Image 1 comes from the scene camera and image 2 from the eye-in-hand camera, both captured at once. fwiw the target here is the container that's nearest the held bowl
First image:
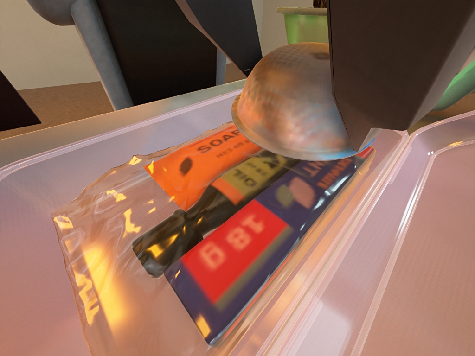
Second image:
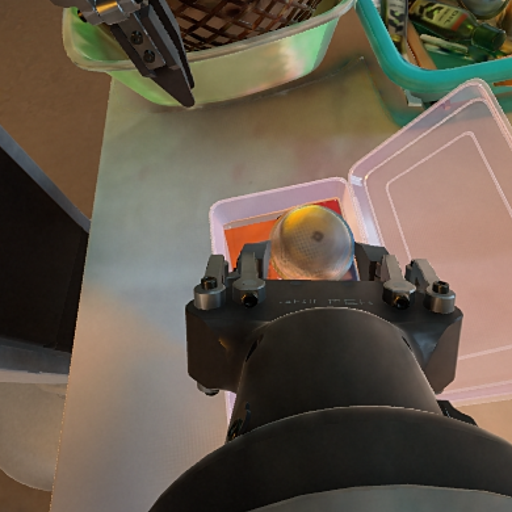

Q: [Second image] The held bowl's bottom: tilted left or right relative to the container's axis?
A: Left
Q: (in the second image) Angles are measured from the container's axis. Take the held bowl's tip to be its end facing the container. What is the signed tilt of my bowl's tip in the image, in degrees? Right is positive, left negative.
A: -4.7°
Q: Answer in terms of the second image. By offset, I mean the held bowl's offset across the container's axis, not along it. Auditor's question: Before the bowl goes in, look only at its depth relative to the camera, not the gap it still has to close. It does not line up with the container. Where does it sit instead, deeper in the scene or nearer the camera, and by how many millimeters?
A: Deeper in the scene, 22.8 mm
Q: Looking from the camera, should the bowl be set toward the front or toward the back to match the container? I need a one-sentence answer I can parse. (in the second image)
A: It should be set toward the front.
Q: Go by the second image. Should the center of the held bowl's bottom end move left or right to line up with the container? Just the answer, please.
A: Left
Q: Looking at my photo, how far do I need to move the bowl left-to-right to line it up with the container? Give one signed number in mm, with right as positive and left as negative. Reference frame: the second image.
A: -16.3 mm
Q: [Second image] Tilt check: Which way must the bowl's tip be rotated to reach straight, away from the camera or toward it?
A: The tip must be rotated 6.3° toward the camera.
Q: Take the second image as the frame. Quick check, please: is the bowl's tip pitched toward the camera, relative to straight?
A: No
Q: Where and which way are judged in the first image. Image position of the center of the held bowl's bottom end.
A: x=300, y=111
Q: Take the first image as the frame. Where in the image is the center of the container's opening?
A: x=234, y=146
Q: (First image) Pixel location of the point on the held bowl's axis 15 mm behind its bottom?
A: x=311, y=72
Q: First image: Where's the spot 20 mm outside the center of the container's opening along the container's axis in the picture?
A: x=234, y=101
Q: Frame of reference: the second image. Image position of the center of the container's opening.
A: x=296, y=289
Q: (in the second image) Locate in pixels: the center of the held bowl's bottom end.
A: x=311, y=245
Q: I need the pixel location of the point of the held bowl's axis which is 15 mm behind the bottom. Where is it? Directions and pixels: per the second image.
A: x=312, y=238
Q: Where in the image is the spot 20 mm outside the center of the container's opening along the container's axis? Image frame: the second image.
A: x=293, y=281
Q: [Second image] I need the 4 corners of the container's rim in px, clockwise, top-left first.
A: x=210, y=203, x=344, y=176, x=408, y=402, x=232, y=440
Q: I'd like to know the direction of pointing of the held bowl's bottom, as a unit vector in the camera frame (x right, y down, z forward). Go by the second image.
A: [-0.04, 0.34, 0.94]
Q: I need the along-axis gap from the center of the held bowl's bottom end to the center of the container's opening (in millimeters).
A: 14.3
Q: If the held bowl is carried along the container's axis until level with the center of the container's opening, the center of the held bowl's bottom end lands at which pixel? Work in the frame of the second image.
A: x=312, y=252
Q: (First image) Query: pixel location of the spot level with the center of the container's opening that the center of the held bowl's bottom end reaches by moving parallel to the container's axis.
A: x=292, y=140
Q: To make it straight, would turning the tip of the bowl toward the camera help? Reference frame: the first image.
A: Yes
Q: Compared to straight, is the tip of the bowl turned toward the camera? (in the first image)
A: No
